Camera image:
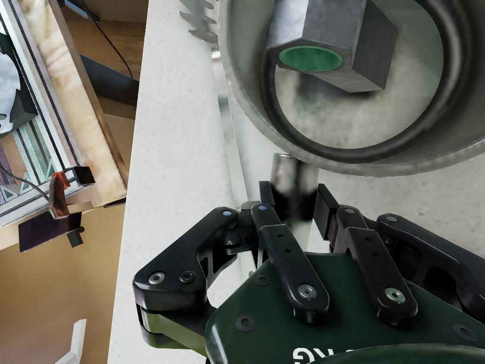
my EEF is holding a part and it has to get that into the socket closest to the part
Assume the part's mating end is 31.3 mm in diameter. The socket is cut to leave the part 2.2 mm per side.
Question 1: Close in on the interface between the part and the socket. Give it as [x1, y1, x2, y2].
[190, 0, 460, 270]
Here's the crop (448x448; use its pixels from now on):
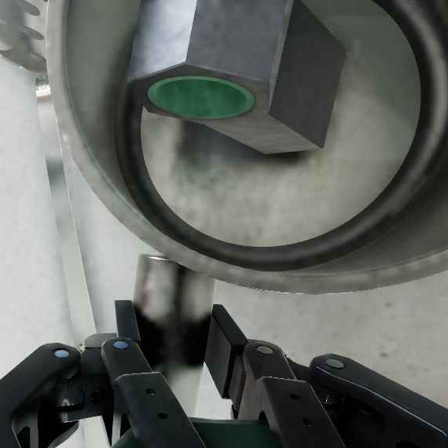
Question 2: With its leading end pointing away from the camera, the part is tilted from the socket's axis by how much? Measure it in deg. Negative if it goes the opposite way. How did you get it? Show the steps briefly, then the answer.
If it were straight, the part would be seen about 89° from end-on
It's seen about 93° from end-on
Its tail end leans 93 - 89 = 4° farther from the camera, so its leading end points closer to the camera
Answer: -4
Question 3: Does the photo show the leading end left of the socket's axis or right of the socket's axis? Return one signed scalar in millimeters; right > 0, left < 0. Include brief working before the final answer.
Leading end at [178, 256], socket at [199, 99]
Gap along the axis ≈ 61.0 mm
Pushed straight in, it lands at [210, 92]
Its miss has a component of 10.2 px right
Scale that way ≈ 2.69 px/mm
Offset = 10.2 / 2.69 = 3.8 mm
Answer: 3.8
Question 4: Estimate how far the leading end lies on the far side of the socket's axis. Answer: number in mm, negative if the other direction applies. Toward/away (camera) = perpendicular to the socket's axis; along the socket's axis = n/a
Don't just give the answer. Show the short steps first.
Leading end at [178, 256], socket at [199, 99]
Gap along the axis ≈ 61.0 mm
Pushed straight in, it lands at [210, 92]
Its miss has a component of 8.0 px closer to the camera
Scale that way ≈ 1.08 px/mm
Offset = 8.0 / 1.08 = 7.4 mm
Answer: -7.4
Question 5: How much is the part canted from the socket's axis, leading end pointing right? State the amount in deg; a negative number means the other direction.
-3
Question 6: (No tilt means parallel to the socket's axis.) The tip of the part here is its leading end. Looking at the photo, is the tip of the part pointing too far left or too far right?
It's pointing too far left.
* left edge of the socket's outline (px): [153, 95]
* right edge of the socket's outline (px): [246, 104]
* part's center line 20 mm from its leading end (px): [171, 306]
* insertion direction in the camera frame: [0.17, -0.98, -0.13]
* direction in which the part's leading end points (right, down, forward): [0.10, -0.98, -0.18]
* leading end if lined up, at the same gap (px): [168, 254]
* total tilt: 5°
